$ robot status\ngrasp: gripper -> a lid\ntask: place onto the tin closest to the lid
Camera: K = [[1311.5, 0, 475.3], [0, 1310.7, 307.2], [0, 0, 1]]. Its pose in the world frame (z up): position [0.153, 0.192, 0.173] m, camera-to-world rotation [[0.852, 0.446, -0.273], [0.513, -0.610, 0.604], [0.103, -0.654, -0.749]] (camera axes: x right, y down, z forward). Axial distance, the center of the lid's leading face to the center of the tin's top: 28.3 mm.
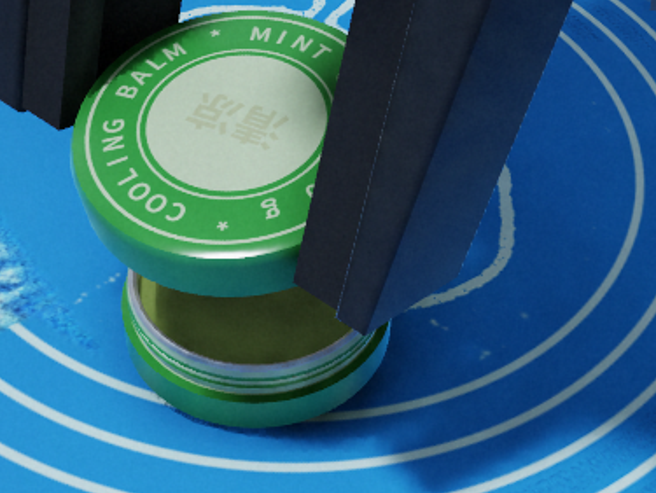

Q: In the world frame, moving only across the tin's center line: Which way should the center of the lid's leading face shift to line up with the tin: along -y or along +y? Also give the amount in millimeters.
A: 5 mm +y
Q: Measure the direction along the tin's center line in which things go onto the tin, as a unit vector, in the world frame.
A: [0.00, 0.00, -1.00]
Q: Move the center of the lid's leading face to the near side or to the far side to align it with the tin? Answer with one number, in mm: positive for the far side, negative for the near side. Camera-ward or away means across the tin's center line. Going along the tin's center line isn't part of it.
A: 5
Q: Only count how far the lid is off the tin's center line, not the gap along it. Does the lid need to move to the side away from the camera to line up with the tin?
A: Yes
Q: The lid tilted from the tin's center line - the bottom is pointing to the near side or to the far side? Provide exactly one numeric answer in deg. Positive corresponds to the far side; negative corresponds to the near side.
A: 7
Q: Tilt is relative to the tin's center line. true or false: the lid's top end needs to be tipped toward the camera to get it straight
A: false
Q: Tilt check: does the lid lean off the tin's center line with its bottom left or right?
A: Right
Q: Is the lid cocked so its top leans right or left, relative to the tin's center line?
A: Left
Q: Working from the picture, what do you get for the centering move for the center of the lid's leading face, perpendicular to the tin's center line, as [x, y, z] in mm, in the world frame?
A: [-2.3, 4.7, 0.0]
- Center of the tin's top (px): (257,270)
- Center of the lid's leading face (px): (246,163)
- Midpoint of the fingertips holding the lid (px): (224,188)
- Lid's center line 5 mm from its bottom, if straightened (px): (245,136)
